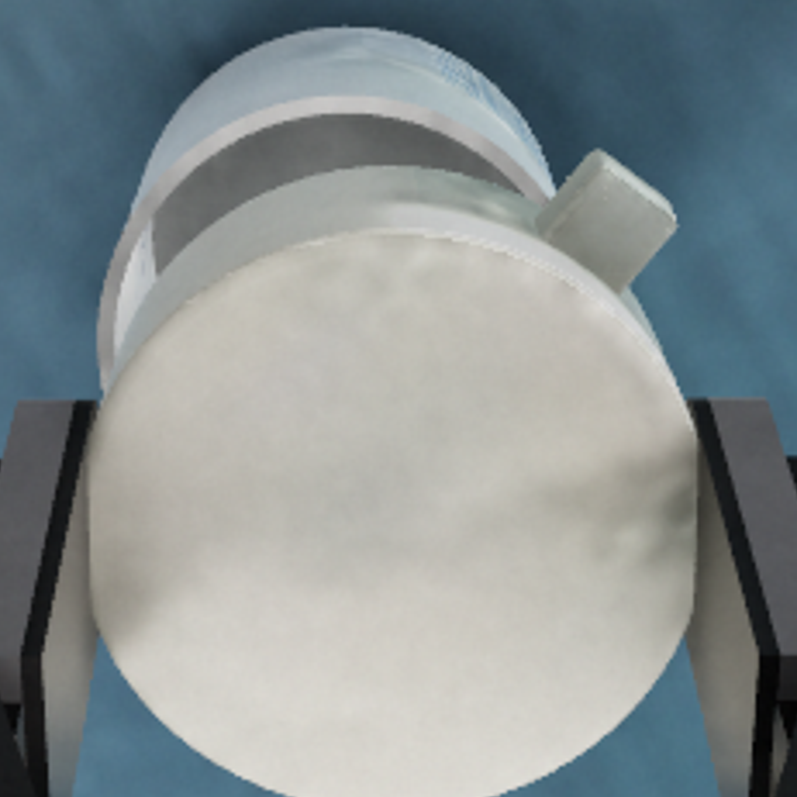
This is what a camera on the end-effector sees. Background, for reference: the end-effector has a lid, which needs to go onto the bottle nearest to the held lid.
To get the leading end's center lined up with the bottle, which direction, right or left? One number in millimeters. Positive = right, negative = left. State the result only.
-3.9
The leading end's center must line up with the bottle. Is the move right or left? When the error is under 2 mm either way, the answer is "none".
left
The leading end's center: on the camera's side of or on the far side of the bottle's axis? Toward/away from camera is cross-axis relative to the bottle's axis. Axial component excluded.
far side
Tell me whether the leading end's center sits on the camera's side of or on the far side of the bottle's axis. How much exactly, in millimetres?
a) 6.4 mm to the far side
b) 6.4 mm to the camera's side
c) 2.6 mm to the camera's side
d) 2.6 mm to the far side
a
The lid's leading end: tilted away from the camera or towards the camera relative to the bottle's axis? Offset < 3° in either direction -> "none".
towards
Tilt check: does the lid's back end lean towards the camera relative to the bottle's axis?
no
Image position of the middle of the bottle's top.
(346, 341)
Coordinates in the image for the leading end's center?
(389, 433)
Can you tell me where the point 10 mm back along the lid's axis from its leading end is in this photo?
(391, 484)
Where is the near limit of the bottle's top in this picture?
(340, 92)
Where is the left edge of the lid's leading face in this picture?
(105, 440)
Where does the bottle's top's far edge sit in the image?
(352, 586)
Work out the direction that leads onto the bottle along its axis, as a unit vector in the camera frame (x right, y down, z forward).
[-0.01, -0.07, 1.00]
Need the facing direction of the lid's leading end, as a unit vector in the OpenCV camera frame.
[-0.01, -0.21, 0.98]
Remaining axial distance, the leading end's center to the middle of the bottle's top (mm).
8.7 mm
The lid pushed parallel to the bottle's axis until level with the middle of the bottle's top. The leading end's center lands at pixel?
(387, 404)
